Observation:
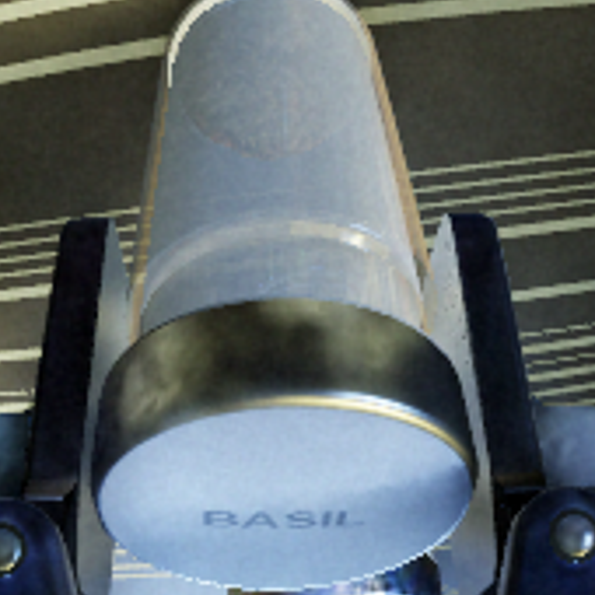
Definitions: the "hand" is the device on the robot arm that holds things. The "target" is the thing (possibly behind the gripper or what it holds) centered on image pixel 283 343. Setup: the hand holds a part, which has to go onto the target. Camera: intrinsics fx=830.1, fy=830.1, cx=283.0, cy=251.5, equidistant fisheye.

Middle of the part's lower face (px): (281, 418)
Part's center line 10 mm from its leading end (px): (284, 488)
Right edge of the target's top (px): (437, 335)
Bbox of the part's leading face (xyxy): [99, 292, 460, 506]
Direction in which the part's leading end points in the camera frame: [-0.04, -0.68, 0.73]
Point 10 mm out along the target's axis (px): (286, 402)
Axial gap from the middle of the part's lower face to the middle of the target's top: 13.9 mm
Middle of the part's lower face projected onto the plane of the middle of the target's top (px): (277, 333)
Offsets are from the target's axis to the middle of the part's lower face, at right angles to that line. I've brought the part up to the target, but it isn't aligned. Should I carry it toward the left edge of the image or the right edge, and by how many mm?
The right edge, 0.7 mm
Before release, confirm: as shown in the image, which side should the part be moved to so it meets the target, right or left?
Right
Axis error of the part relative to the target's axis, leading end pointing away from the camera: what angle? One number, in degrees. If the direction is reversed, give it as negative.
0
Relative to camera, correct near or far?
Far
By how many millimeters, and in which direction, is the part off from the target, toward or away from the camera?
2.1 mm toward the camera
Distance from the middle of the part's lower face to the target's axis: 2.3 mm
